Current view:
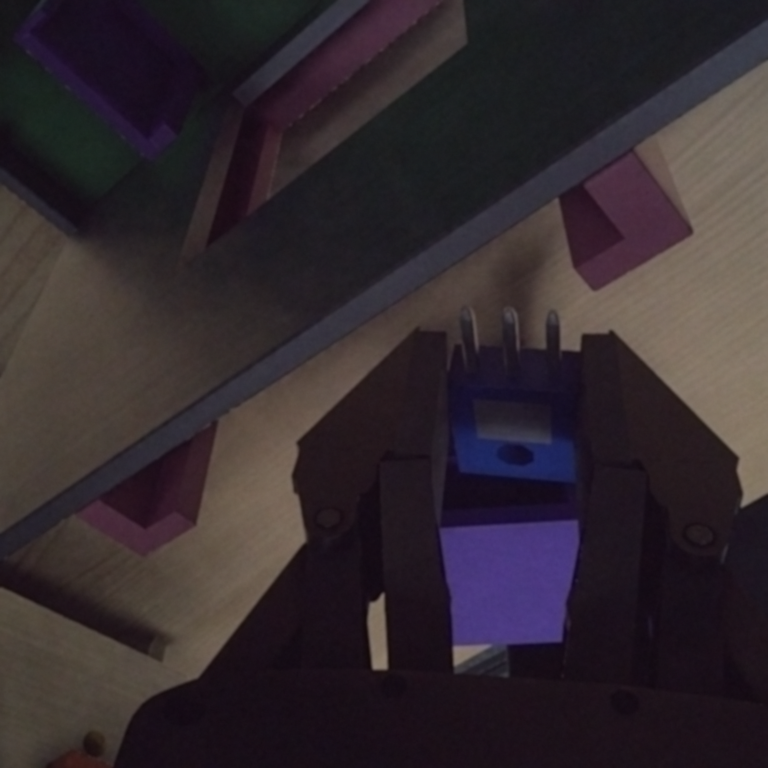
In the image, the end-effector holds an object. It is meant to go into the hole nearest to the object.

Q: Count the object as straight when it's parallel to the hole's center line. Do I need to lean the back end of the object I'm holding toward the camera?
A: No.

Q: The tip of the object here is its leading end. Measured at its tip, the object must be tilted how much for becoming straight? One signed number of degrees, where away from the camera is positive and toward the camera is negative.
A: -8°

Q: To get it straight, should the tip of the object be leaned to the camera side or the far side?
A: Lean it 8° to the camera side.

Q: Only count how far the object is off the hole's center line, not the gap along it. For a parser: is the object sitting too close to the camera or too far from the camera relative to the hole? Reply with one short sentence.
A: It is too far from the camera.

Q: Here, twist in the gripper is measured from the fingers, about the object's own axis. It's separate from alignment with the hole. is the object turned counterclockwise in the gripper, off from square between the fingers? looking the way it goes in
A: no

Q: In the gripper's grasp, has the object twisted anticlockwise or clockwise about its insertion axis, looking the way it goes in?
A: Clockwise

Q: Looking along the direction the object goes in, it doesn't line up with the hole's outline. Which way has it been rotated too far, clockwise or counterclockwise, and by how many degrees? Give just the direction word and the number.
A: clockwise 12

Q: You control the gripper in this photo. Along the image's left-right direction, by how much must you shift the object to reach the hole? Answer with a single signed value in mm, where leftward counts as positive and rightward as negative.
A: +5.8 mm

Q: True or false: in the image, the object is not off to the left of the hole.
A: True
